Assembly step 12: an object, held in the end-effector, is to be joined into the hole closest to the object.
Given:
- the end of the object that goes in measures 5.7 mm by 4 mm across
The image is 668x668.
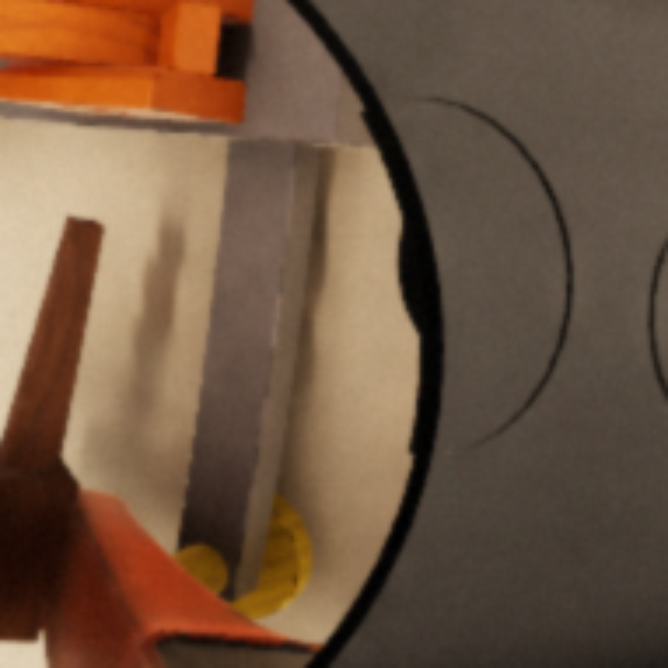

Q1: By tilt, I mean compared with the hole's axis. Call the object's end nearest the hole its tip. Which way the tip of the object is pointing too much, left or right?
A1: It points too much to the right.
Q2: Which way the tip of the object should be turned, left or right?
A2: It should be turned to the left.
